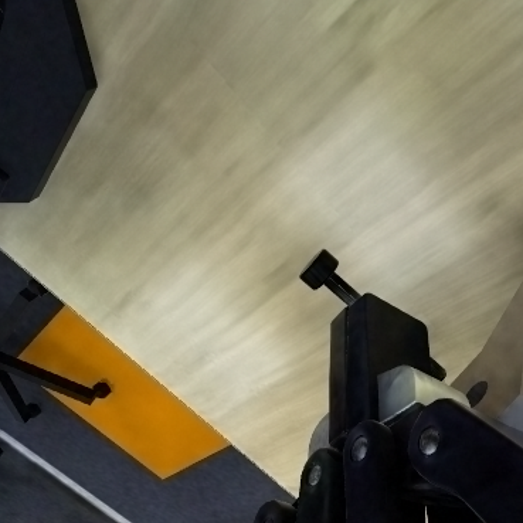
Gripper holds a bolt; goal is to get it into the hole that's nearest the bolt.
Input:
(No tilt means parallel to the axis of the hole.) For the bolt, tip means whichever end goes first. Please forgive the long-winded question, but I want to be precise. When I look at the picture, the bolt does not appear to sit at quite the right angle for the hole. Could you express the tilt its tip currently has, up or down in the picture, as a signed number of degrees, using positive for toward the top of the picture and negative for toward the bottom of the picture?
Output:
-3°
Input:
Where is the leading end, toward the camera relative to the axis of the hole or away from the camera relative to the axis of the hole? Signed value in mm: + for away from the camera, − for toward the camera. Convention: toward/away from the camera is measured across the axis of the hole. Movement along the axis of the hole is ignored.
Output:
4.9
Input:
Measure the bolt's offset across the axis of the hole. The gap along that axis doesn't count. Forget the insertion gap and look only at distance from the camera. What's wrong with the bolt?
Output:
Too far from the camera.
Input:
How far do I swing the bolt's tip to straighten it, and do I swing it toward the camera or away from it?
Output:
2°, toward the camera
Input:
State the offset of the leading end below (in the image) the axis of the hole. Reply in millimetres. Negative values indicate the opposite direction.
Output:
1.8
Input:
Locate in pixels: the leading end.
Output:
[442, 377]
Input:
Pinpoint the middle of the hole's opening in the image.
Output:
[475, 394]
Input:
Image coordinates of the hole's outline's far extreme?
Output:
[469, 390]
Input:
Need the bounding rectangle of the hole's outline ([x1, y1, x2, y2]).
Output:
[462, 380, 487, 409]
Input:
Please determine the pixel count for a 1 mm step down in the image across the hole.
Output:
3.8
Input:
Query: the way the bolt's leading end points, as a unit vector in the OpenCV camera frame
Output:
[0.73, 0.63, 0.26]
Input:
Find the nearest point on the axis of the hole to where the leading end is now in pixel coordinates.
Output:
[452, 376]
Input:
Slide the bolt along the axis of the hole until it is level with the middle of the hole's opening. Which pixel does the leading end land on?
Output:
[464, 395]
